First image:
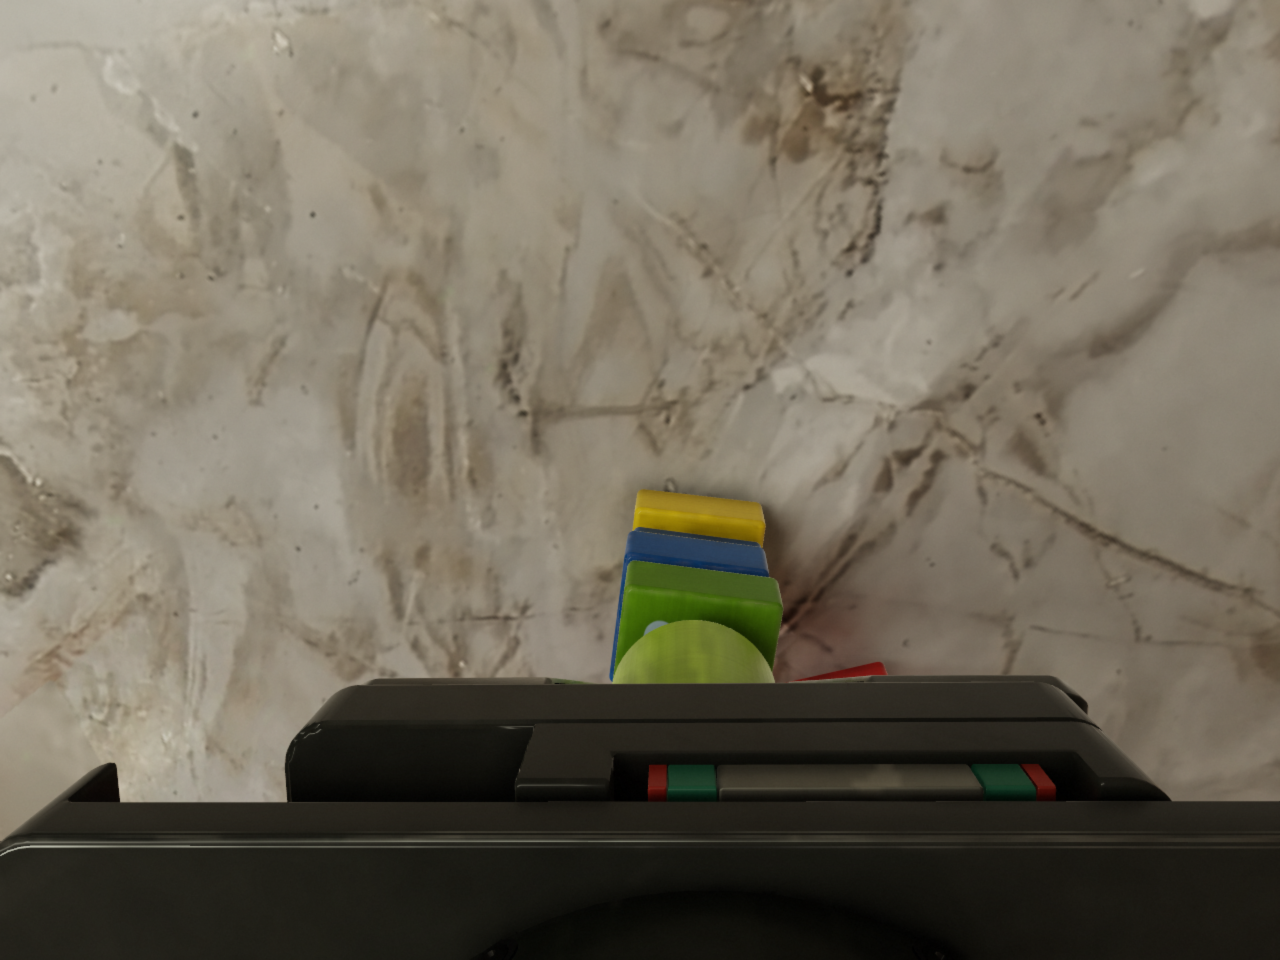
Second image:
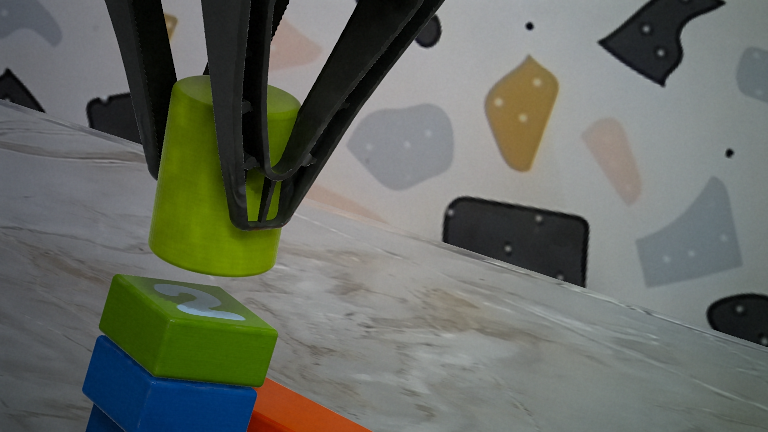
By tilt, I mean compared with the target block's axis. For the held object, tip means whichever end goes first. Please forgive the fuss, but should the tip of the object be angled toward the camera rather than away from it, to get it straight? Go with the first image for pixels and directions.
Yes
